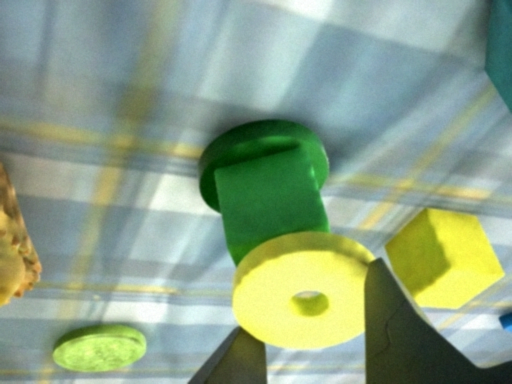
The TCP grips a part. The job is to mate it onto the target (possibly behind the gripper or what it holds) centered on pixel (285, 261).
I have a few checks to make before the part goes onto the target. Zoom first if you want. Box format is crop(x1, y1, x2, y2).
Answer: crop(180, 140, 420, 380)
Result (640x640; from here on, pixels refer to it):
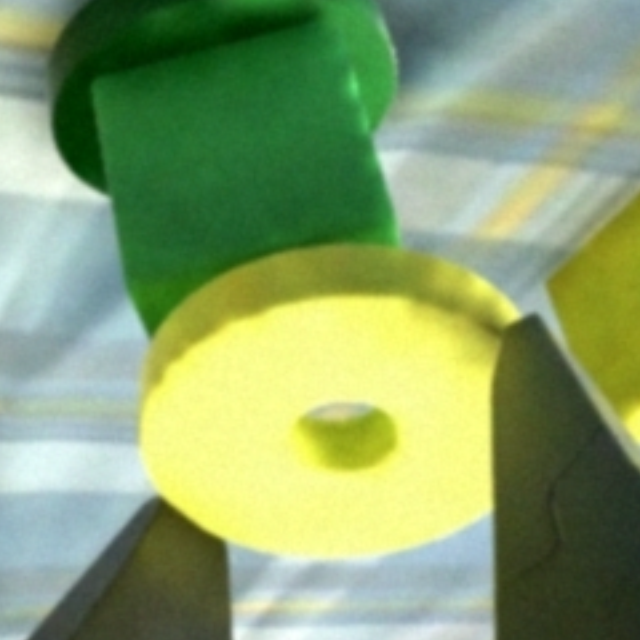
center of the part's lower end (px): (337, 383)
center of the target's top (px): (281, 323)
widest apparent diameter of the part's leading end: 397 px
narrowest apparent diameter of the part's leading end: 260 px
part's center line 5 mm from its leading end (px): (341, 418)
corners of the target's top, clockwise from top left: (122, 291), (399, 221), (420, 351), (179, 411)
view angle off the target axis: 61 degrees
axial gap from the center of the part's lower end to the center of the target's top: 8 mm
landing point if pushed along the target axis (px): (321, 321)
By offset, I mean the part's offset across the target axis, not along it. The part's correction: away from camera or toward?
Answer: Toward the camera.
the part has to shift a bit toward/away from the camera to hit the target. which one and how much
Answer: toward, 2 mm
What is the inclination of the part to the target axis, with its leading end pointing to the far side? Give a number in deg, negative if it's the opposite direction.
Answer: 14
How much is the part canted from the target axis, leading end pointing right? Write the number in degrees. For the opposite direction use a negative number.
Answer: 6
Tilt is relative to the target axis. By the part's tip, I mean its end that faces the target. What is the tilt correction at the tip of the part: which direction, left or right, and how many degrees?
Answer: Left, 6°
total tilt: 16 degrees
